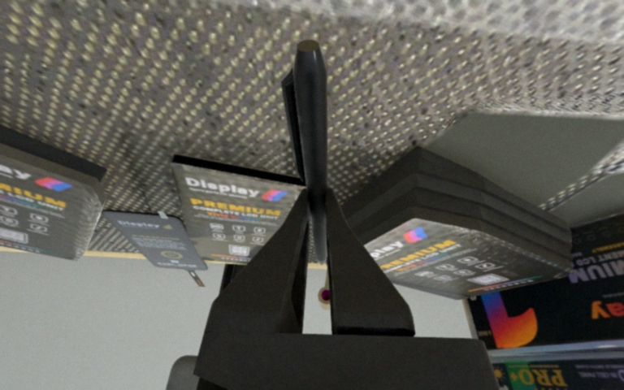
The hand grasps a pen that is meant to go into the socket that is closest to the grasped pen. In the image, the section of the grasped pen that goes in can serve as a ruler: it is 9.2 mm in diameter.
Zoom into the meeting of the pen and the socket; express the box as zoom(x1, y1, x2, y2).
zoom(270, 230, 370, 330)
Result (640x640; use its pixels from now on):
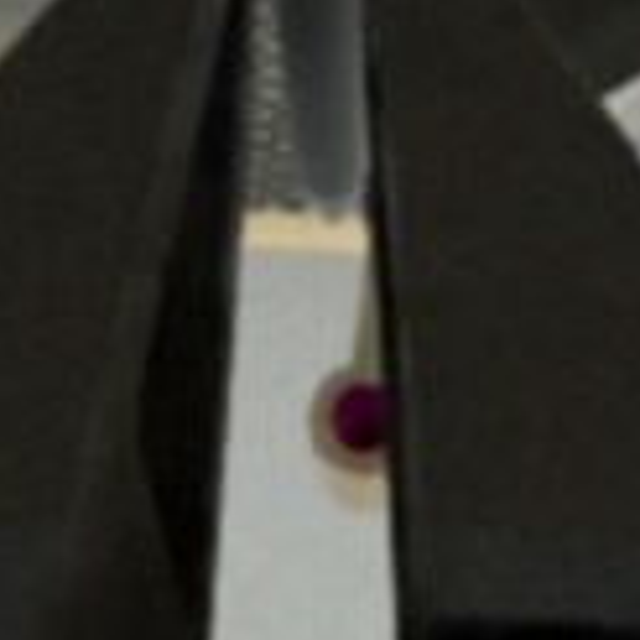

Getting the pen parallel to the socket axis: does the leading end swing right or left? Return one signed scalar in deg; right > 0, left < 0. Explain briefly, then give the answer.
Leading end at [333, 221]
50 mm back along its center line: [324, 58]
If it were straight, that would be at [317, 50]
The difference has a component of 6.3 px right
At about 9.85 px/mm, that's 6.3 / 9.85 = 0.6 mm
Its rear end leans asin(0.6 / 50) = 1° that way, so its leading end points left
Answer: 1

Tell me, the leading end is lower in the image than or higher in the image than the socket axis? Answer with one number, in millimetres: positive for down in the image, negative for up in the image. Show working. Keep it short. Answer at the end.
Leading end at [333, 221], socket at [364, 417]
Gap along the axis ≈ 87.9 mm
Pushed straight in, it lands at [350, 403]
Its miss has a component of 14.1 px up in the image
Scale that way ≈ 6.2 px/mm
Offset = 14.1 / 6.2 = 2.3 mm
Answer: -2.3

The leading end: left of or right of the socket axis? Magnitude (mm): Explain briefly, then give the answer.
Leading end at [333, 221], socket at [364, 417]
Gap along the axis ≈ 87.9 mm
Pushed straight in, it lands at [350, 403]
Its miss has a component of 12.9 px left
Scale that way ≈ 6.0 px/mm
Offset = 12.9 / 6.0 = 2.2 mm
Answer: left, 2.2 mm
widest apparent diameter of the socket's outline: 63 px
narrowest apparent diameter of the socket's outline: 59 px
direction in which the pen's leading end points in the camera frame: [0.05, 0.54, 0.84]
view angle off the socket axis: 14°
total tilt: 1°
